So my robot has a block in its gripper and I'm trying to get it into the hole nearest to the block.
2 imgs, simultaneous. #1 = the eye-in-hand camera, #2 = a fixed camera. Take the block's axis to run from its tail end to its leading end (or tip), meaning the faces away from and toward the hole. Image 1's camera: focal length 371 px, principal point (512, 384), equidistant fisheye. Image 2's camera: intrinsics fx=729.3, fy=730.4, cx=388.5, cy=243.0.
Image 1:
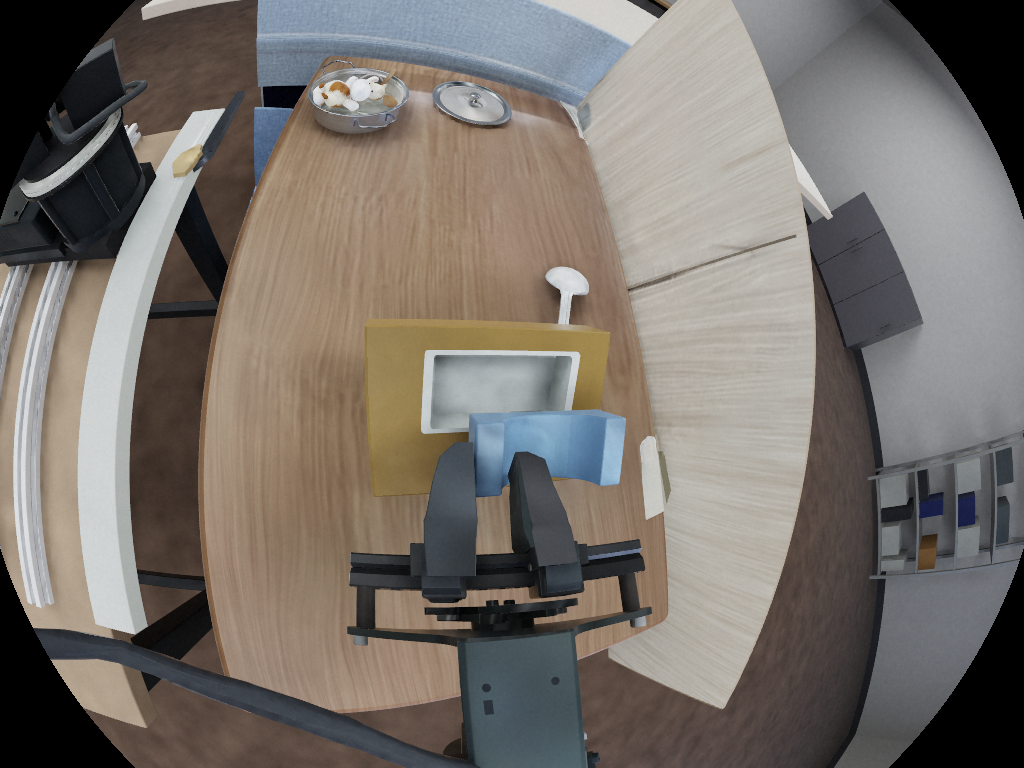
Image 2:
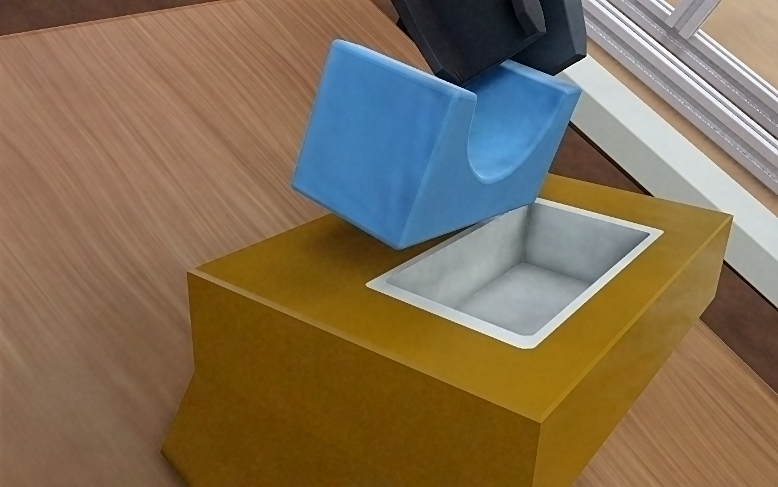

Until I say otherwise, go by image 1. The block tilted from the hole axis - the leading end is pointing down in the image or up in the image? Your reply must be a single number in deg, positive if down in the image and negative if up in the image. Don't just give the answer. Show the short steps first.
Leading end at (534, 441)
30 mm back along its center line: (555, 459)
If it were straight, that would be at (562, 472)
The difference has a component of 13.5 px up in the image
At about 2.18 px/mm, that's 13.5 / 2.18 = 6.2 mm
Its tail end leans asin(6.2 / 30) = 12° that way, so its leading end points down in the image
So: 12
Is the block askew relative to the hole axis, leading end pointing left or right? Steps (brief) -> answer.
Leading end at (534, 441)
30 mm back along its center line: (555, 459)
If it were straight, that would be at (562, 472)
The difference has a component of 7.8 px left
At about 2.33 px/mm, that's 7.8 / 2.33 = 3.3 mm
Its tail end leans asin(3.3 / 30) = 6° that way, so its leading end points right
So: right
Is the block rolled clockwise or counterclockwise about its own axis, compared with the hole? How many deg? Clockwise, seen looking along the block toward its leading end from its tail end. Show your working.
Across its leading end, its midline runs from (534, 471) to (535, 411)
Matched to the hole, that would run from (533, 471) to (535, 411)
So it's rolled about 1° counterclockwise
So: counterclockwise, 1 degree
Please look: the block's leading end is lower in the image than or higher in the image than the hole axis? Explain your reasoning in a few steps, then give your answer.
Leading end at (534, 441), hole at (503, 391)
Gap along the axis ≈ 12.5 mm
Pushed straight in, it lands at (525, 431)
Its miss has a component of 42.7 px down in the image
Scale that way ≈ 1.94 px/mm
Offset = 42.7 / 1.94 = 22.0 mm
So: lower
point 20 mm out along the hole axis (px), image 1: (518, 405)
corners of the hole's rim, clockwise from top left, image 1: (431, 354), (572, 356), (564, 422), (430, 429)
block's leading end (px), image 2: (424, 197)
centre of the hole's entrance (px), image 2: (529, 255)
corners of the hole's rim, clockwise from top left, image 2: (379, 283), (528, 200), (653, 232), (529, 338)
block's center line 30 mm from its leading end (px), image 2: (465, 67)
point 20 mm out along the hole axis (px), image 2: (539, 171)
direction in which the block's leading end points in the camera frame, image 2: [-0.26, 0.88, 0.39]
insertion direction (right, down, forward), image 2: [-0.03, 0.92, 0.39]
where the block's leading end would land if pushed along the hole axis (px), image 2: (422, 248)
